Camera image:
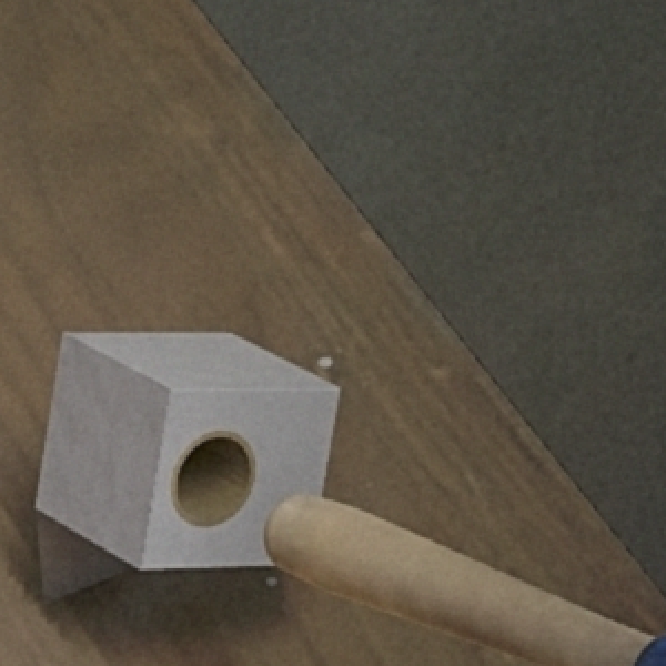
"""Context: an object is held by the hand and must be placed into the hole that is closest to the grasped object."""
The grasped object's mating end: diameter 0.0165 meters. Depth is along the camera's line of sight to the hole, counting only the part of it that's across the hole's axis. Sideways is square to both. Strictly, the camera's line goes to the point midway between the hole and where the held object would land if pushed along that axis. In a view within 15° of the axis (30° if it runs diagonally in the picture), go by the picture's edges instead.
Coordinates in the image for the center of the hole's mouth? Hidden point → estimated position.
(213, 479)

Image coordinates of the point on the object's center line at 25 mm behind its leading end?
(373, 562)

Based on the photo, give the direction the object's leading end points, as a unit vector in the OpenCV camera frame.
[-0.62, -0.27, 0.74]

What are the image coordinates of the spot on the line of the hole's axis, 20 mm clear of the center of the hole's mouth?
(270, 510)

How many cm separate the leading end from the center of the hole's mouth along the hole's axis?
3.2 cm

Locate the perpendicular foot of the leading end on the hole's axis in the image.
(306, 530)

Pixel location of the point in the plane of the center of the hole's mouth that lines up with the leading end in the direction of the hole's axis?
(193, 476)

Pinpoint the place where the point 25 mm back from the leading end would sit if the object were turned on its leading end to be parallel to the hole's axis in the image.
(361, 569)

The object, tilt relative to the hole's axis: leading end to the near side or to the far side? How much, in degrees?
5° to the near side

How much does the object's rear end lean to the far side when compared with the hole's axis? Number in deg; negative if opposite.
5

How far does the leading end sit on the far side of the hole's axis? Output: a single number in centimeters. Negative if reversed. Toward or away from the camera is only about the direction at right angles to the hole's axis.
-0.5

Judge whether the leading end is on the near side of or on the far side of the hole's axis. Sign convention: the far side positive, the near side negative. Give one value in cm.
-0.5

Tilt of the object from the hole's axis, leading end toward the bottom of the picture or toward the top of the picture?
down

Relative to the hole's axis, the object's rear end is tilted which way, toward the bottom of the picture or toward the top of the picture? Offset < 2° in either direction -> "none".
up
